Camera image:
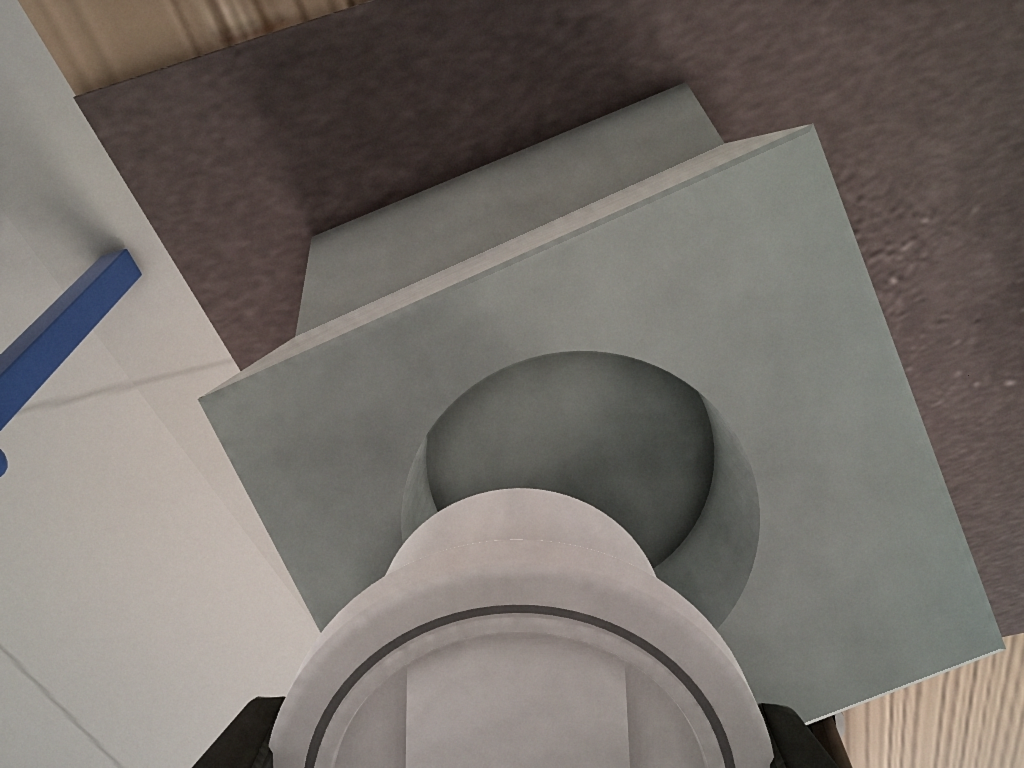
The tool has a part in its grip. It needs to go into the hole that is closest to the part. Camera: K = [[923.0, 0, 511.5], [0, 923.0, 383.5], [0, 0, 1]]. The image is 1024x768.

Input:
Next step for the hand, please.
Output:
Shift the part 0.94 cm to the right and 0.71 cm toward the viewer. Then slide it straight in.
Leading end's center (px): [520, 624]
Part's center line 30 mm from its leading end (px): [519, 755]
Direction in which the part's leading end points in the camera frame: [0.01, -0.21, 0.98]
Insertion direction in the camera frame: [0.02, -0.21, 0.98]
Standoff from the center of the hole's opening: 1.69 cm
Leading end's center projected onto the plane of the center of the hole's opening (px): [521, 573]
